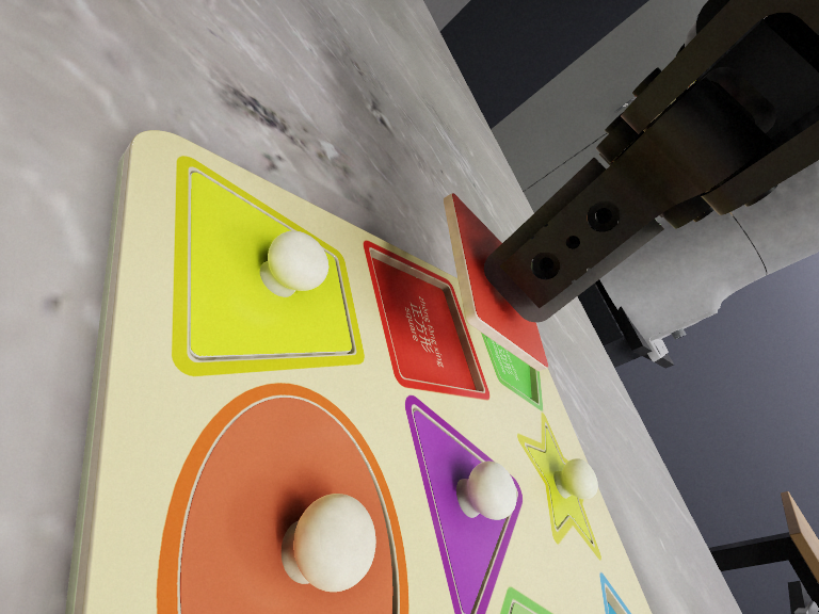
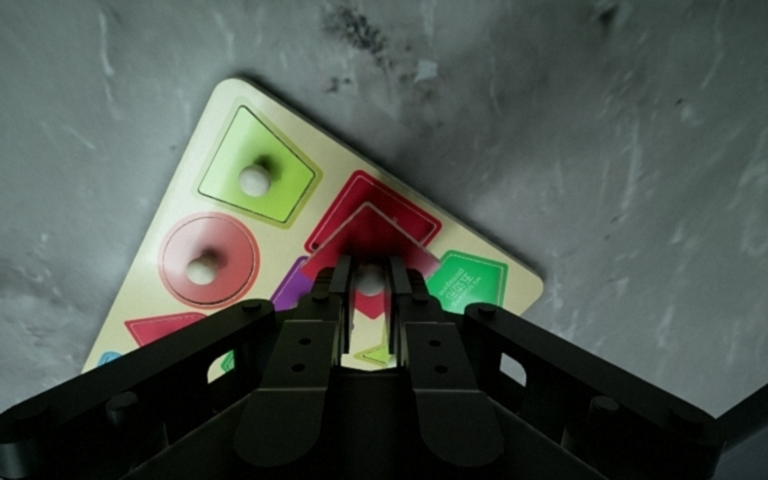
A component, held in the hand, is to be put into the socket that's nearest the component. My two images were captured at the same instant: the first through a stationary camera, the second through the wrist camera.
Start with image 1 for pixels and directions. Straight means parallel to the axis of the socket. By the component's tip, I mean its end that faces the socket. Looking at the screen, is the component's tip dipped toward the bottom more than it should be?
No
